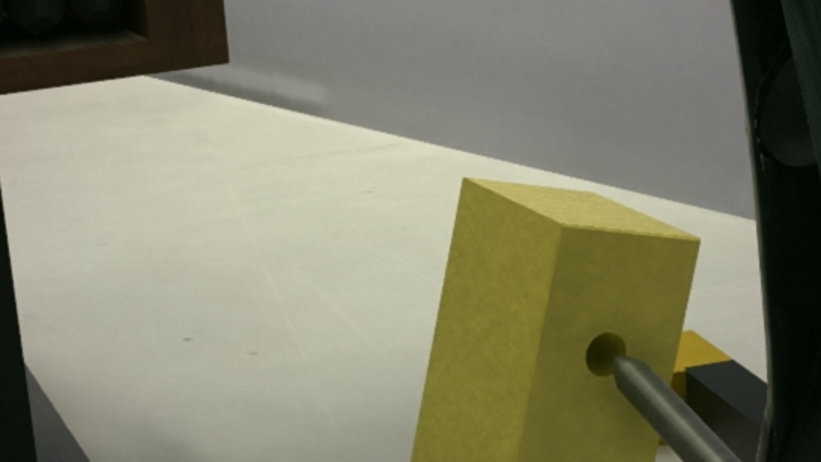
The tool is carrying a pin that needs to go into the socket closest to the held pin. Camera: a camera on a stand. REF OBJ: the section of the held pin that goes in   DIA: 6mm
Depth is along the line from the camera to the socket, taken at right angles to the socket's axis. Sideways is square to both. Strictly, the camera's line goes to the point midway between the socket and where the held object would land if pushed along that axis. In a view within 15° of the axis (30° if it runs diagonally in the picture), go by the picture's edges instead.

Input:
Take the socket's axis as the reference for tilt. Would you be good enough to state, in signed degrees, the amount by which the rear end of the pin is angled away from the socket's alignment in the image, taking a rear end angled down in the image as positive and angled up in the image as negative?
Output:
+11°
